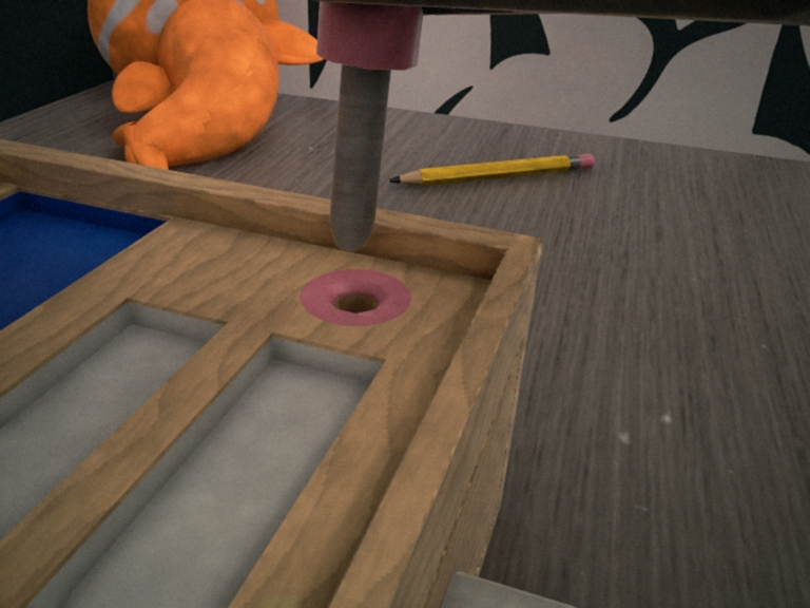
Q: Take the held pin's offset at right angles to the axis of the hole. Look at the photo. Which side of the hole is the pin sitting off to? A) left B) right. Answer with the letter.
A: A
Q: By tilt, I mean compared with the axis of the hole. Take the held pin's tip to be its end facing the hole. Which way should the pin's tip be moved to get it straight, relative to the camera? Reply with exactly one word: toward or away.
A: away
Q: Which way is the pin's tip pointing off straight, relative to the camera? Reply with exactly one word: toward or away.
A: toward
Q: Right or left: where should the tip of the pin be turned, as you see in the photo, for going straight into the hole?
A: right
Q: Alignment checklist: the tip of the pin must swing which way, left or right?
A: right
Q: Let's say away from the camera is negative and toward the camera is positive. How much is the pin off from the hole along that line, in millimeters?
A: +7 mm
